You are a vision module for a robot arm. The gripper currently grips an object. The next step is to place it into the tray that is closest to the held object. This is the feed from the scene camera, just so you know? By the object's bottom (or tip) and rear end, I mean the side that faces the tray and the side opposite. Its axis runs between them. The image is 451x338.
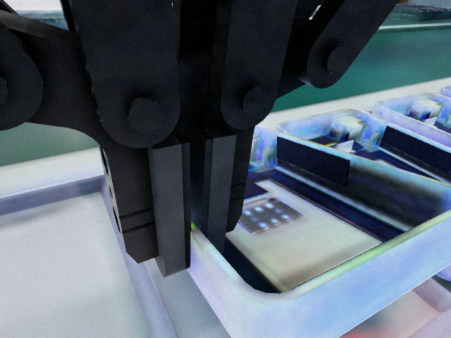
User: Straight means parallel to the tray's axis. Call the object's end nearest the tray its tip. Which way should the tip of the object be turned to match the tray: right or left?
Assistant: Left
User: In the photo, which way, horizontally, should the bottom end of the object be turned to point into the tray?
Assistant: Left
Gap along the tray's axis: 11.5 mm
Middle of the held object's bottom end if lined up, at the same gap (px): (248,204)
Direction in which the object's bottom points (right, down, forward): [0.05, 0.93, 0.37]
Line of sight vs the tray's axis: 46 degrees
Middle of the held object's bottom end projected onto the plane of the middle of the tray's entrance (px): (249,233)
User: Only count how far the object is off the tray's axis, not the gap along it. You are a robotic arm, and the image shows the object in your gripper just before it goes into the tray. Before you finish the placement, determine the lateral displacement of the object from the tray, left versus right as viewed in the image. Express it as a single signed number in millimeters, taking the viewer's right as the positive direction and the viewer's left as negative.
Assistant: +1.8 mm
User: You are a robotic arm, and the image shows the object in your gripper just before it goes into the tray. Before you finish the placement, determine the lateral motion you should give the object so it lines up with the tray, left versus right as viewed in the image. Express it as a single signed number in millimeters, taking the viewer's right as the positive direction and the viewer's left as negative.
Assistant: -1.8 mm
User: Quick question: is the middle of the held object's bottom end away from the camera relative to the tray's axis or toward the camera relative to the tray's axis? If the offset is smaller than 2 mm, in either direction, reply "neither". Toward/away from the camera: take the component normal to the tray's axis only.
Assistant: Toward
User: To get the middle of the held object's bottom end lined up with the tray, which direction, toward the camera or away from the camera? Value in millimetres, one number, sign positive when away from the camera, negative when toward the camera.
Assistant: +3.4
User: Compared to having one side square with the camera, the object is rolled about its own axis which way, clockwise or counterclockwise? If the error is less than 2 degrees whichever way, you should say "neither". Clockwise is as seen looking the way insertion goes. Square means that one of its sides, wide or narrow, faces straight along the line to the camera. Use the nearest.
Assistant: Counterclockwise
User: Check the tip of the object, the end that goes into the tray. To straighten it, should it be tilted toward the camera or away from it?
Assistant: Away from it
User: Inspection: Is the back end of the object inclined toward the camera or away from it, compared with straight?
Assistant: The back end is inclined 11° away from the camera.
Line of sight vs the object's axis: 60 degrees
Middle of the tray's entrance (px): (245,226)
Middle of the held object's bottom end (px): (252,210)
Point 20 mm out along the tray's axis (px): (250,185)
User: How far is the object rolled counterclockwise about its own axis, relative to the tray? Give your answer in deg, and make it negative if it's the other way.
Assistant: 0
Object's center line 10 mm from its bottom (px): (252,185)
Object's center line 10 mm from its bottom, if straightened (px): (255,188)
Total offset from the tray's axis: 3.8 mm
